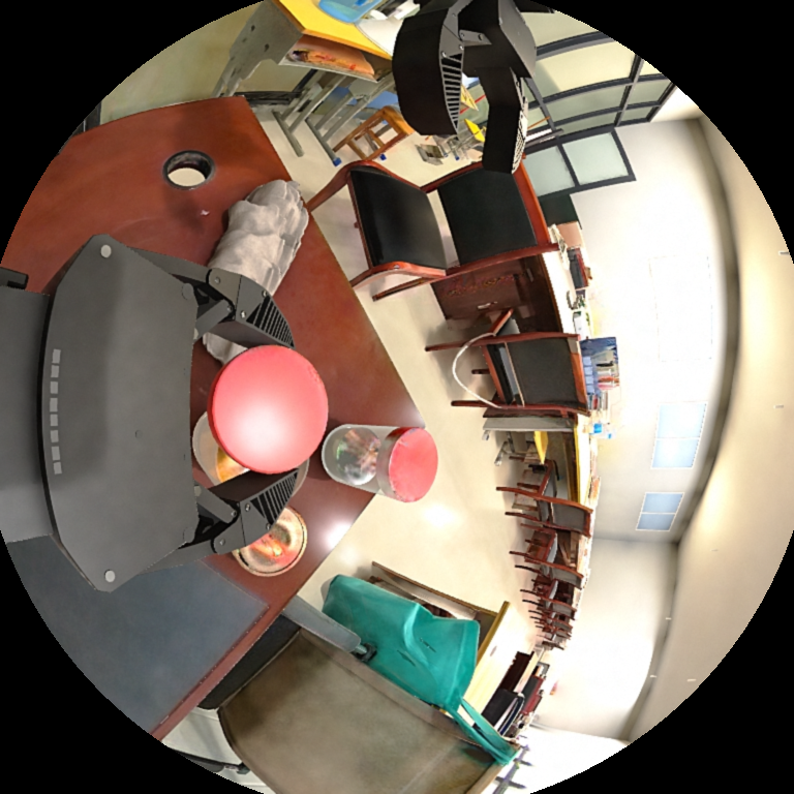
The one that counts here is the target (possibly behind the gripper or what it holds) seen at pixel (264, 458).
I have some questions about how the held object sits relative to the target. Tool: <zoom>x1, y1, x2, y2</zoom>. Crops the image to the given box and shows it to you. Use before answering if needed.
<zoom>140, 200, 480, 540</zoom>
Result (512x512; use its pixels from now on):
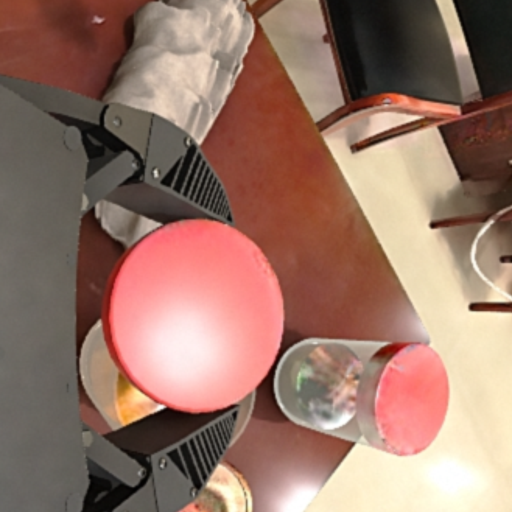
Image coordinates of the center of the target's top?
[188, 390]
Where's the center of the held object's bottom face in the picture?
[189, 315]
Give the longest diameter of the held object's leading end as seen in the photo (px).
181 px
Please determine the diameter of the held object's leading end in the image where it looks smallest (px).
163 px
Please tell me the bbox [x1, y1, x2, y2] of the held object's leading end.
[101, 225, 265, 405]
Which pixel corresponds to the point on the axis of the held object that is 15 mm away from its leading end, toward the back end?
[203, 315]
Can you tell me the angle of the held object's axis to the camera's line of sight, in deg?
20°
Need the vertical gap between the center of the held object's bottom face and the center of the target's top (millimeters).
4.6 mm
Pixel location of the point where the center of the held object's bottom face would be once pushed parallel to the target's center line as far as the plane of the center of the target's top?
[185, 315]
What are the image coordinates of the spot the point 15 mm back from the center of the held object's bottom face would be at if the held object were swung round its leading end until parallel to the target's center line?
[202, 315]
